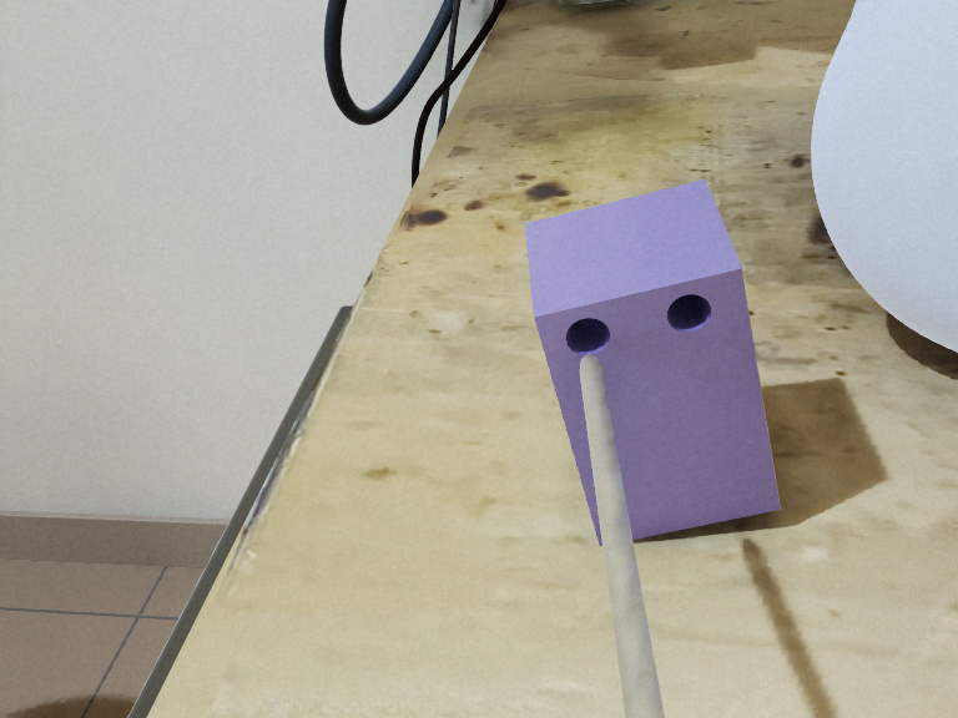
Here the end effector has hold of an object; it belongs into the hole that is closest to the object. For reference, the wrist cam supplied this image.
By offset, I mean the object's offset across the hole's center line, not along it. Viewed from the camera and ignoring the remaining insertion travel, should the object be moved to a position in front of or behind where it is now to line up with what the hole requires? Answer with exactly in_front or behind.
behind
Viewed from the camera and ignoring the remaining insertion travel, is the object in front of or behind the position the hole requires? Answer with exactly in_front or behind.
in_front
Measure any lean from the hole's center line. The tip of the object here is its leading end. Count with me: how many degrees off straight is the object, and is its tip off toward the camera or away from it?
12 degrees, away from the camera.
